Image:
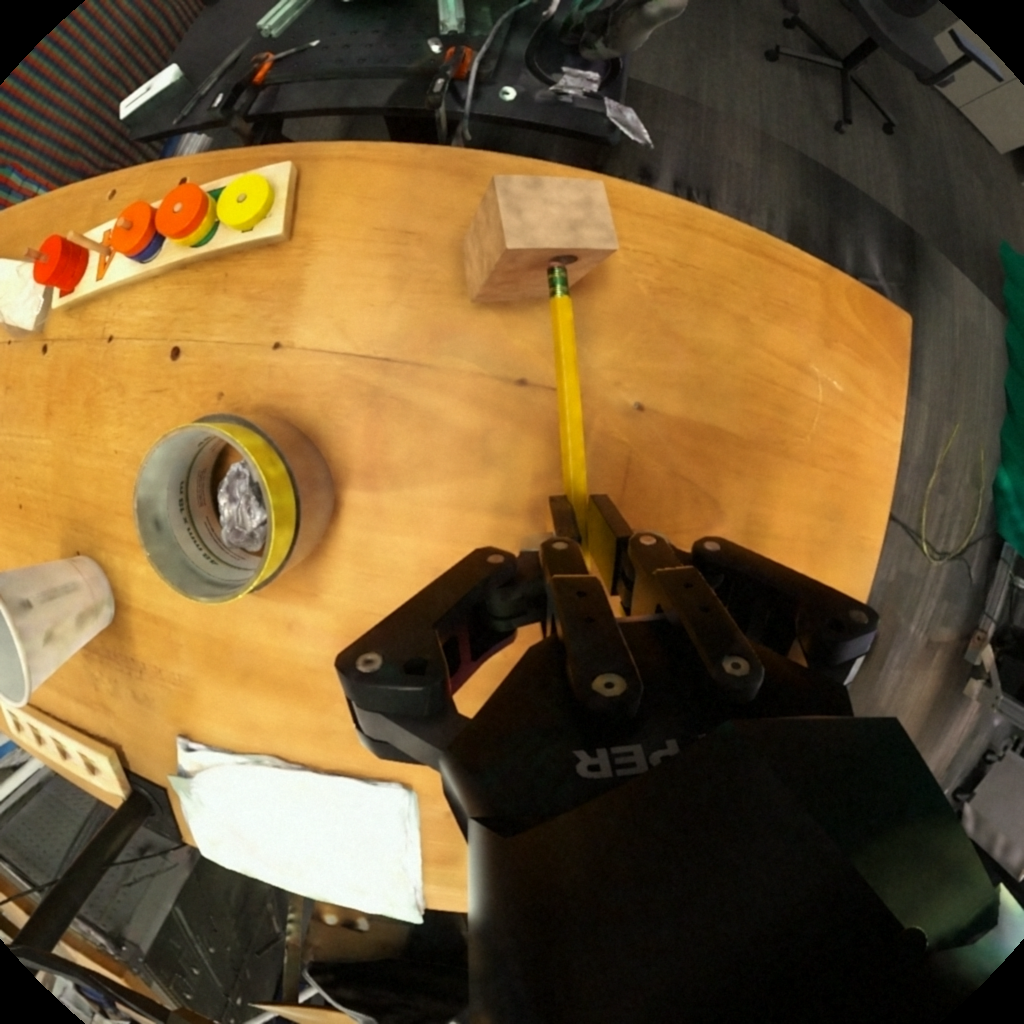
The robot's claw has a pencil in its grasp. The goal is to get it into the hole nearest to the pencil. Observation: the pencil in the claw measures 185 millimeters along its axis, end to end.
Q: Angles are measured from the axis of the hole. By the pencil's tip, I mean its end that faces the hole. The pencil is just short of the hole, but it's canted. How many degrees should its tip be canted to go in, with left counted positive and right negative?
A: +4°

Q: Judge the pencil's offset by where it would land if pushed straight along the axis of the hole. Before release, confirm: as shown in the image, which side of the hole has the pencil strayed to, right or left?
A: Left

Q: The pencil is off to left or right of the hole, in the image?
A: Left

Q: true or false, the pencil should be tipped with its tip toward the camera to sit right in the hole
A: true

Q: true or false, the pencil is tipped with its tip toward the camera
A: false
